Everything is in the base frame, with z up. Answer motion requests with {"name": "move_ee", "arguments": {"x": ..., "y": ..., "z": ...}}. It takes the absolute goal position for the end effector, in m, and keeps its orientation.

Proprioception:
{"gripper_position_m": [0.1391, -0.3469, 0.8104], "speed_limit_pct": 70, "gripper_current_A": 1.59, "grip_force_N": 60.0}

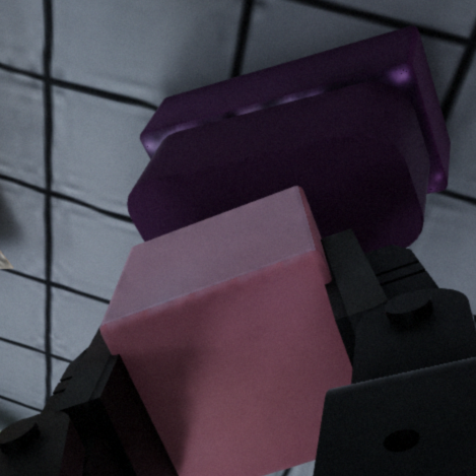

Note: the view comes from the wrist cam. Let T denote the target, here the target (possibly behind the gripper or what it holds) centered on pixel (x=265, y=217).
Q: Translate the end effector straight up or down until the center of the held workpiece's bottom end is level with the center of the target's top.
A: {"name": "move_ee", "arguments": {"x": 0.1391, "y": -0.3469, "z": 0.7918}}
